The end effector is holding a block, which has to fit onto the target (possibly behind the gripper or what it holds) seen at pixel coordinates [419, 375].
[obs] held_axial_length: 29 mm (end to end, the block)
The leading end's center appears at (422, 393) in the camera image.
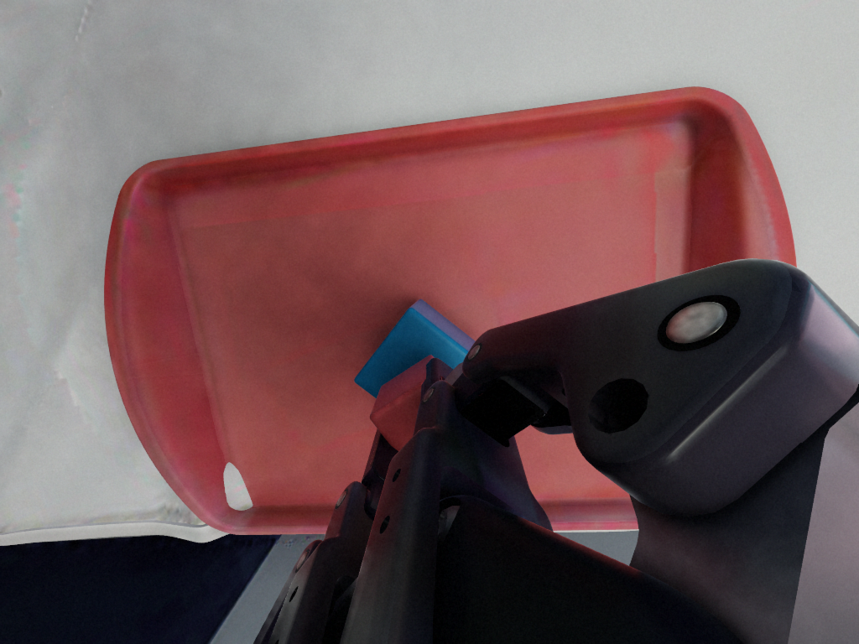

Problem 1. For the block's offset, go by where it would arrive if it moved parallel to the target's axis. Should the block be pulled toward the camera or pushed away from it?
pulled
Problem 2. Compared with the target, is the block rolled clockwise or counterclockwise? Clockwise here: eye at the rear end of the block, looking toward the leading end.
clockwise
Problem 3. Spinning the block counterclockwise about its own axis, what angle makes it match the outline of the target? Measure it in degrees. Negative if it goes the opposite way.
18.3
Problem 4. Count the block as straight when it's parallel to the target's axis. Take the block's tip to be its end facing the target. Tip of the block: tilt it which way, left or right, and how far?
4.8° to the right
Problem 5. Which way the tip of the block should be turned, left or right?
It should be turned to the right.
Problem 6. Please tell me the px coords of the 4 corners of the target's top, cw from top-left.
(409, 306), (489, 369), (428, 439), (351, 381)
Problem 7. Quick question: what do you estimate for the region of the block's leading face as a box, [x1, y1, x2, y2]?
[379, 352, 465, 432]
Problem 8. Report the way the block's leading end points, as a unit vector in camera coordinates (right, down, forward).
[-0.01, -0.19, 0.98]
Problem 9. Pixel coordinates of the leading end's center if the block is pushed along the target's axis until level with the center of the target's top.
(424, 385)
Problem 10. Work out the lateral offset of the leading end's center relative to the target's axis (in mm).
6.0
